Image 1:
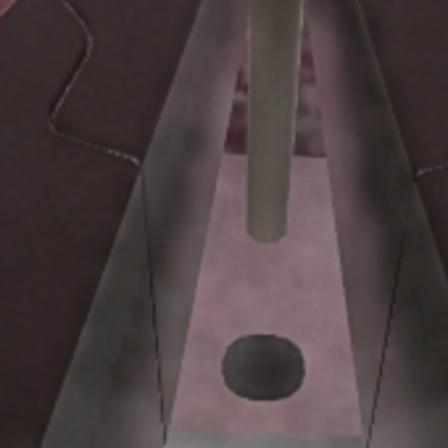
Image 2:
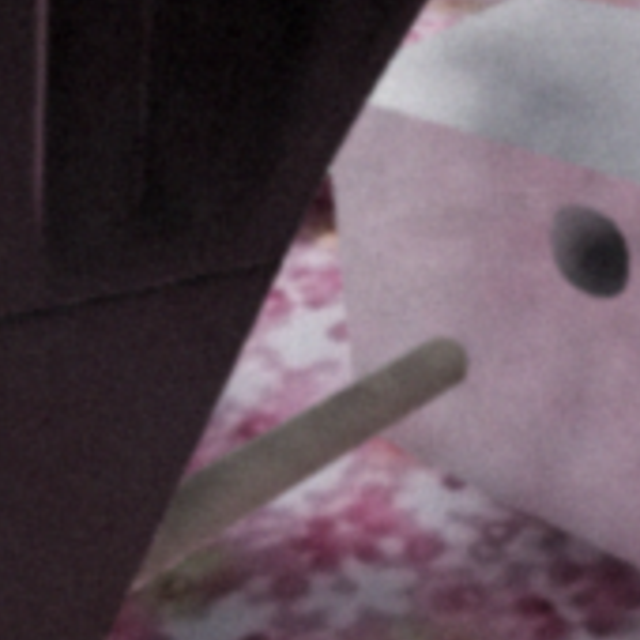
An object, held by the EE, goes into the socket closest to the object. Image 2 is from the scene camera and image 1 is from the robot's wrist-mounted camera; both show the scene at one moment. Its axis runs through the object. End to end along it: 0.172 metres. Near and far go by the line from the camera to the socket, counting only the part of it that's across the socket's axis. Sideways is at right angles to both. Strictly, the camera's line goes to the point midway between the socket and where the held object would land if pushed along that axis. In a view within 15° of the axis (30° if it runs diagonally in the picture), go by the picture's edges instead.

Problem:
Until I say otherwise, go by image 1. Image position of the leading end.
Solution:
[266, 230]
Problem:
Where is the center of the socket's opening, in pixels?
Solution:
[263, 367]
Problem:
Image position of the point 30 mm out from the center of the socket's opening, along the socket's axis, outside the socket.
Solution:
[271, 167]
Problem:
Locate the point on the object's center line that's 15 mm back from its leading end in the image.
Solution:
[271, 122]
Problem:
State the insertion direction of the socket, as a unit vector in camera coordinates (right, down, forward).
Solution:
[-0.02, 0.82, 0.57]
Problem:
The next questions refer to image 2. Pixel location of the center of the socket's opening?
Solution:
[589, 251]
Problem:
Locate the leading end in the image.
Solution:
[453, 356]
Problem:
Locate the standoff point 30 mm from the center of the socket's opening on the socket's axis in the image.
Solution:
[359, 387]
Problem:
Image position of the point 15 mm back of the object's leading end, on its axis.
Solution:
[329, 430]
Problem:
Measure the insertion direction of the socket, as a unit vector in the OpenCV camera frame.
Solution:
[0.74, -0.39, 0.55]
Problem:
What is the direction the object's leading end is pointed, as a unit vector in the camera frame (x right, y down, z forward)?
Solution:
[0.74, -0.39, 0.55]
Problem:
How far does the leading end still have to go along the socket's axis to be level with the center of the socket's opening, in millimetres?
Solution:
19.0 mm
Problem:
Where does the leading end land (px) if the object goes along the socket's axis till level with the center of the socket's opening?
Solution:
[591, 273]
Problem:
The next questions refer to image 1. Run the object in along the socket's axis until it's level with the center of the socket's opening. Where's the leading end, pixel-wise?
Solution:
[261, 351]
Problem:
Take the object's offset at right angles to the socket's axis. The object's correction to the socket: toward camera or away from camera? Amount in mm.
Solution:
Toward camera, 2.2 mm.
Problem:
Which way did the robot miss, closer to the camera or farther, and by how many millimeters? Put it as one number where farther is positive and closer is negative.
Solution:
+2.2 mm
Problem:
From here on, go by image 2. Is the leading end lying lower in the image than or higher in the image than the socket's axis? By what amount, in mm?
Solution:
1.8 mm lower
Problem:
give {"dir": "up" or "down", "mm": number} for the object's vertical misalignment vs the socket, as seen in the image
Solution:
{"dir": "down", "mm": 1.8}
